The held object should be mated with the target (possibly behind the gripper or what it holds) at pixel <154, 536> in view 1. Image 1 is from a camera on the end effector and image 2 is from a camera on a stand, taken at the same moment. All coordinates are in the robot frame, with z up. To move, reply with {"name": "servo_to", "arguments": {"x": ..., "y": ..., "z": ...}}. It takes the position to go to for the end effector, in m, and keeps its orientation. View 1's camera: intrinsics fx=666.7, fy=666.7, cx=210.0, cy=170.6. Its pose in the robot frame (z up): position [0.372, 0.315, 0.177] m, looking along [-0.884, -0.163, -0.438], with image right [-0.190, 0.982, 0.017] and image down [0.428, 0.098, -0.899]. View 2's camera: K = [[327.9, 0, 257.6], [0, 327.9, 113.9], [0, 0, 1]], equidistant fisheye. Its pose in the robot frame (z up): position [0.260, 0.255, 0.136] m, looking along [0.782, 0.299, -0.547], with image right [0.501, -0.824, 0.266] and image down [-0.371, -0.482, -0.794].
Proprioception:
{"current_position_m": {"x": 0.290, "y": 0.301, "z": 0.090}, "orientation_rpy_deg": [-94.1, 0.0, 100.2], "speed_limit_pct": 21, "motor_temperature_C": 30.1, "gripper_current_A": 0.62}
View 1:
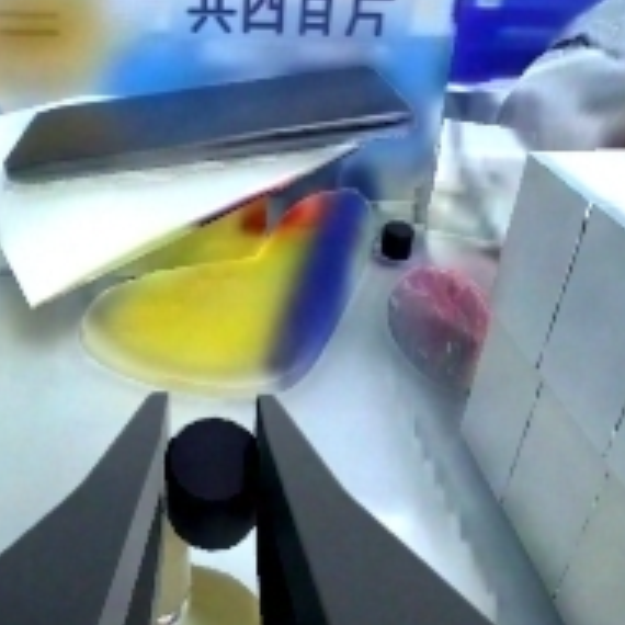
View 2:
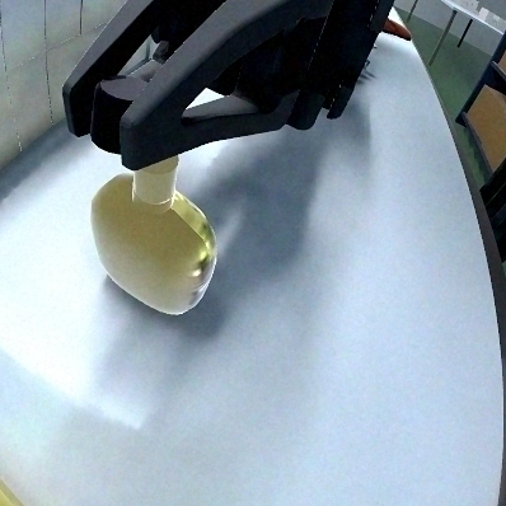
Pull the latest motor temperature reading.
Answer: 30.1 C

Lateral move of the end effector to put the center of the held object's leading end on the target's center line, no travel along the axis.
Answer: {"name": "servo_to", "arguments": {"x": 0.295, "y": 0.293, "z": 0.090}}

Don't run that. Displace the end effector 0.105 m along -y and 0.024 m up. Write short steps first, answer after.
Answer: Now at {"x": 0.290, "y": 0.301, "z": 0.090}
Move by {"x": 0.000, "y": -0.105, "z": 0.024}
x: 0.290 + 0.000 = 0.290
y: 0.301 - 0.105 = 0.196
z: 0.090 + 0.024 = 0.114
So: {"name": "servo_to", "arguments": {"x": 0.290, "y": 0.196, "z": 0.114}}
